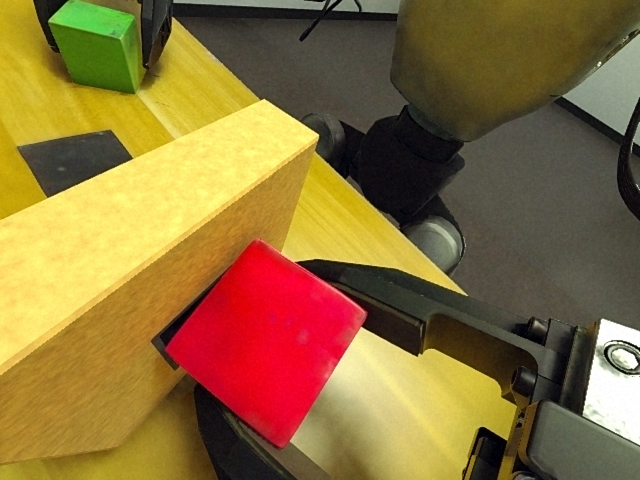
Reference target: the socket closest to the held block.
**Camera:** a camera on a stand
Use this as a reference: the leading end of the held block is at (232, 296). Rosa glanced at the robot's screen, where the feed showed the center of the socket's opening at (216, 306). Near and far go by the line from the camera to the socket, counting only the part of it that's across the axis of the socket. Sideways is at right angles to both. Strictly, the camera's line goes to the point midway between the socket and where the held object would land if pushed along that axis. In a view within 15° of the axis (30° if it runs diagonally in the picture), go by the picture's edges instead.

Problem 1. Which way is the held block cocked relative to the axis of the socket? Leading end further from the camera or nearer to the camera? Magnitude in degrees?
3 degrees further

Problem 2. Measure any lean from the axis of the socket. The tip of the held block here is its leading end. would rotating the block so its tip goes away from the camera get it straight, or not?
no

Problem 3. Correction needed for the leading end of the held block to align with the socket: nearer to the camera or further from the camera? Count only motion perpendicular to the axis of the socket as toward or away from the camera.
further

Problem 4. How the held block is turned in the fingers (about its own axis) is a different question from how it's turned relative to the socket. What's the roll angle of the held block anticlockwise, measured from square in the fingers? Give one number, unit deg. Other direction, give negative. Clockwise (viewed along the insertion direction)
7

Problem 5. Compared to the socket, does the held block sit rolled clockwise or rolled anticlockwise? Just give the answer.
anticlockwise

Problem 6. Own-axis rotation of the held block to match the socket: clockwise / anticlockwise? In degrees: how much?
22 degrees clockwise

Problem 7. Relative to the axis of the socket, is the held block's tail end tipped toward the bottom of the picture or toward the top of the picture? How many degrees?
0 degrees

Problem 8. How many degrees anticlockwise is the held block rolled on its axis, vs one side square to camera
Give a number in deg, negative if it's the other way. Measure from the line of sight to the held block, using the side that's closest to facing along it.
4

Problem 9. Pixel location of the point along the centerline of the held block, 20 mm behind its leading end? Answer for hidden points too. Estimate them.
(278, 331)

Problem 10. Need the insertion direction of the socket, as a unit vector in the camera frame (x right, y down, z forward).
[-0.81, -0.57, 0.11]

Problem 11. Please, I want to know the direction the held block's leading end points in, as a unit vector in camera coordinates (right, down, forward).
[-0.82, -0.55, 0.17]

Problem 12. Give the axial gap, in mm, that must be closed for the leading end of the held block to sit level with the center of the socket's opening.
4 mm

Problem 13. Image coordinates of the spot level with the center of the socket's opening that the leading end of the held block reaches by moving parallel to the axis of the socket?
(223, 289)
